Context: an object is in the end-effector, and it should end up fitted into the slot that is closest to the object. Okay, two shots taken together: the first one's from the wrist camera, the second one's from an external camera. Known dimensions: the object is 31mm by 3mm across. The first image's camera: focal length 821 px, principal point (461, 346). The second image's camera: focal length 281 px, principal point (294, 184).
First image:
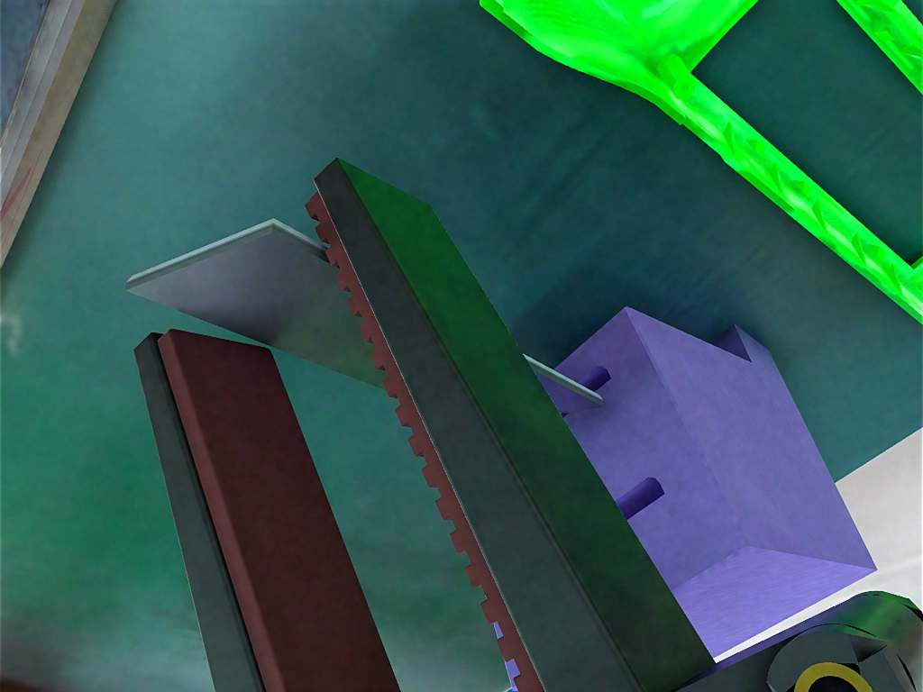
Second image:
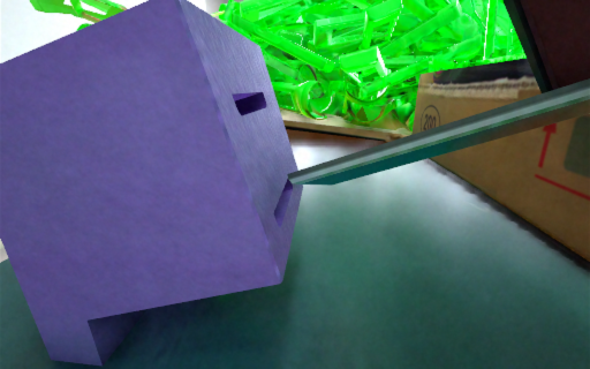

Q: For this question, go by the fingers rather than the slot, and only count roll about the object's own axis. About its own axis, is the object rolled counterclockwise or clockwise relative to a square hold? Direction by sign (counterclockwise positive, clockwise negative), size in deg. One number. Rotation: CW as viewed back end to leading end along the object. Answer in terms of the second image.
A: -23
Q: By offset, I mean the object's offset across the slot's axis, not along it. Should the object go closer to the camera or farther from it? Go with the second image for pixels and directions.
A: Farther
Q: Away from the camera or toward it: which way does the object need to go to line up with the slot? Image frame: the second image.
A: away
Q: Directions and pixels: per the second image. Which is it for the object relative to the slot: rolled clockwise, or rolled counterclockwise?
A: clockwise
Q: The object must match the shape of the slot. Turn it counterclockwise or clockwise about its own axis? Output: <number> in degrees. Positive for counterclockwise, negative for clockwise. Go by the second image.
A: 23
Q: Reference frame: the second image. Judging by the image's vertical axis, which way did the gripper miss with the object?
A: Up
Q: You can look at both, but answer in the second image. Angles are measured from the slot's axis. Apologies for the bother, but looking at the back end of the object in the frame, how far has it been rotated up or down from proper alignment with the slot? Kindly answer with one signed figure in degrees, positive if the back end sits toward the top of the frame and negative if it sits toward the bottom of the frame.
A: +2°
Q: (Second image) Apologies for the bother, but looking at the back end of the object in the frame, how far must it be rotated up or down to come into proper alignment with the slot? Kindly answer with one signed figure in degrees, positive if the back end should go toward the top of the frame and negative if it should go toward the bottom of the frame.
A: -2°
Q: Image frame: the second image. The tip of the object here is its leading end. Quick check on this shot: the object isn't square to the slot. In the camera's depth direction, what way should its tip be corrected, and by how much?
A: Toward the camera, 12°
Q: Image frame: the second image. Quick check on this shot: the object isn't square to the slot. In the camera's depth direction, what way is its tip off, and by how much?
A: Away from the camera, 12°
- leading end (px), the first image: (539, 411)
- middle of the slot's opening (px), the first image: (556, 411)
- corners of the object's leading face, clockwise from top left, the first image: (482, 415), (602, 393), (603, 406), (482, 427)
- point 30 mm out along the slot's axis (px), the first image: (461, 383)
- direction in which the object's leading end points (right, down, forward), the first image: [0.58, 0.29, 0.76]
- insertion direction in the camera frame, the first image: [0.74, 0.25, 0.62]
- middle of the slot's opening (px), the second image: (285, 197)
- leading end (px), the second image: (311, 181)
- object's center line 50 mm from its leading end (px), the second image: (515, 121)
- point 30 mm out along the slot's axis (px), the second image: (383, 173)
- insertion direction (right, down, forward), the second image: [-0.95, 0.24, 0.19]
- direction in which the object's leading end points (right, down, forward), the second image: [-0.88, 0.26, 0.39]
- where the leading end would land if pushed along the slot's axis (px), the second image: (280, 189)
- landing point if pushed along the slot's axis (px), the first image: (568, 419)
